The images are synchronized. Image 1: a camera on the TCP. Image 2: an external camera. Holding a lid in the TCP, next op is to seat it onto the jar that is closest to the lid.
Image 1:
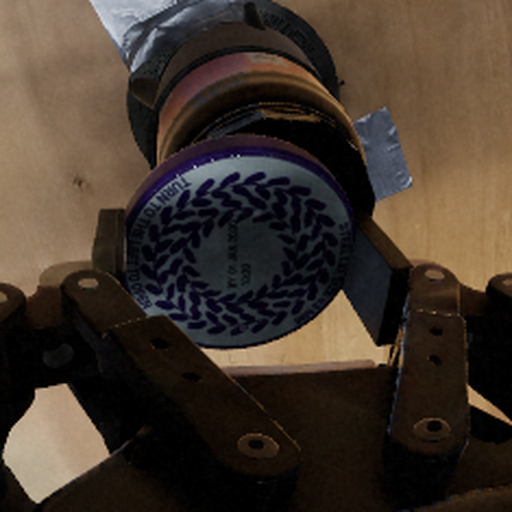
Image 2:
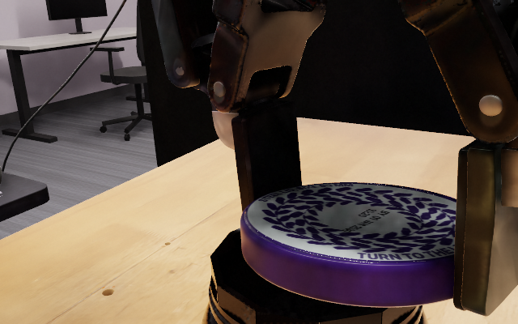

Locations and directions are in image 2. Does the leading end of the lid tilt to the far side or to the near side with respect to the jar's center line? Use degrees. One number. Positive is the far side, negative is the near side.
-6
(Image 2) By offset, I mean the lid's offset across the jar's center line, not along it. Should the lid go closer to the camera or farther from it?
Farther
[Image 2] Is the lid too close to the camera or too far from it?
Too close
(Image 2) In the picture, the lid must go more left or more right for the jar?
More left
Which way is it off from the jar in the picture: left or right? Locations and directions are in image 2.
Right
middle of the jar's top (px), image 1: [276, 217]
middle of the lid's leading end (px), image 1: [235, 241]
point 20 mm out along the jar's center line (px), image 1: [288, 250]
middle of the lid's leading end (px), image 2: [361, 247]
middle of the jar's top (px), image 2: [314, 255]
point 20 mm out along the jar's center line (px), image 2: [314, 191]
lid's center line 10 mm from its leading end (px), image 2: [362, 213]
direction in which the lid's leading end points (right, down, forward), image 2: [0.02, 0.97, 0.22]
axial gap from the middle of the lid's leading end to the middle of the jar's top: 4.8 mm
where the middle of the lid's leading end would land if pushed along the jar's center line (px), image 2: [360, 263]
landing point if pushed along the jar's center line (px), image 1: [233, 233]
